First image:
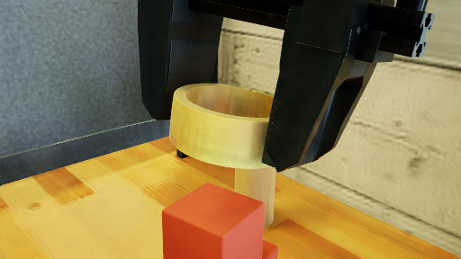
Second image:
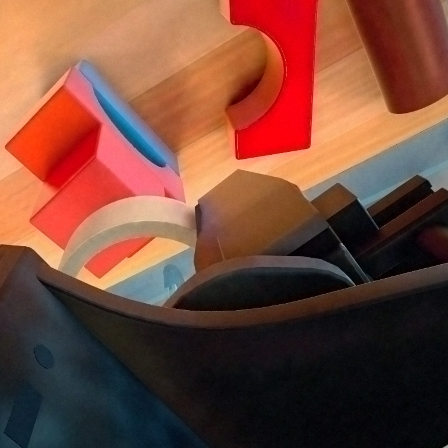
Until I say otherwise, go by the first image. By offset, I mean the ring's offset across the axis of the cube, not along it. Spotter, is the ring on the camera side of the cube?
Yes

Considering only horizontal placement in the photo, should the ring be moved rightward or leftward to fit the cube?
It should be moved leftward.

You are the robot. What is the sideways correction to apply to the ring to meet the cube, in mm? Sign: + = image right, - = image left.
-6 mm

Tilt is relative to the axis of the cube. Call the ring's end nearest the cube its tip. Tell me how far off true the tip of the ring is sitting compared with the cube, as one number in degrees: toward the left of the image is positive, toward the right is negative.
8°

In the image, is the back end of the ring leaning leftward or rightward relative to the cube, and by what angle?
Rightward, 8°
